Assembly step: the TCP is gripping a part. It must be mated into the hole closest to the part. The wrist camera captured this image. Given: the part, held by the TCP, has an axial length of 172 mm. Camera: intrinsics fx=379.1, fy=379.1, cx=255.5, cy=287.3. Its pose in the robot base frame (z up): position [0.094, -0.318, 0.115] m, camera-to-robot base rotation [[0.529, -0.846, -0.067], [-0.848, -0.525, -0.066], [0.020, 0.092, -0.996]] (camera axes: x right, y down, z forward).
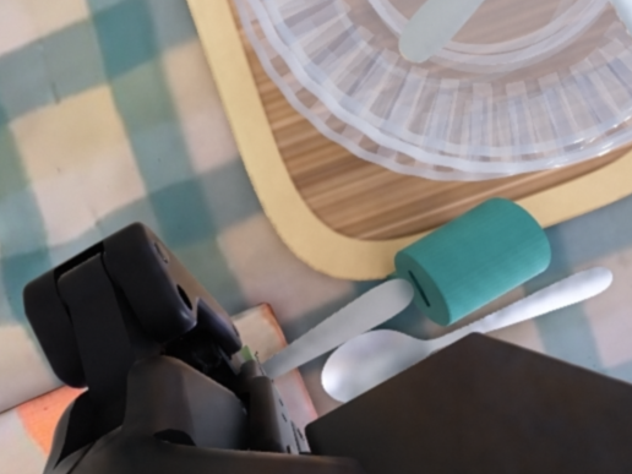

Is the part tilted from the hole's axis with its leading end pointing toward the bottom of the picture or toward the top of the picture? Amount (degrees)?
0°
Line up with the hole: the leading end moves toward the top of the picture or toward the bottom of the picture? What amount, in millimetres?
3.0 mm down
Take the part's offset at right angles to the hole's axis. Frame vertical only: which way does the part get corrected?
Toward the bottom
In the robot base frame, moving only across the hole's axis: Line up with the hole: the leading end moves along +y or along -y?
-y
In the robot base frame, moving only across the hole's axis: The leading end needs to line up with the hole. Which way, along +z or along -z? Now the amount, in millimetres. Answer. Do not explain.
0.6 mm -z
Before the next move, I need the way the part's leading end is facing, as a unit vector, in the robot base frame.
[0.88, -0.48, -0.03]
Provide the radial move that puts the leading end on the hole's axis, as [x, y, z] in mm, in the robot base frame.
[-1.5, -2.9, -0.6]
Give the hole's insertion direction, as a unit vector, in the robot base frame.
[0.89, -0.46, 0.00]
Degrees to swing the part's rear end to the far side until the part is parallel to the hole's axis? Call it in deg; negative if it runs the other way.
+2
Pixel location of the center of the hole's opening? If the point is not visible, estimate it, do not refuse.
(419, 289)
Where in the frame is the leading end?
(411, 286)
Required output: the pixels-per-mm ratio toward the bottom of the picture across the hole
2.3
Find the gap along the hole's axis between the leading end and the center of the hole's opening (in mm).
2.7
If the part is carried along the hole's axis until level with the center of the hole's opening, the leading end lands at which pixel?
(417, 283)
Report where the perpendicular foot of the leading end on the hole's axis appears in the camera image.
(414, 292)
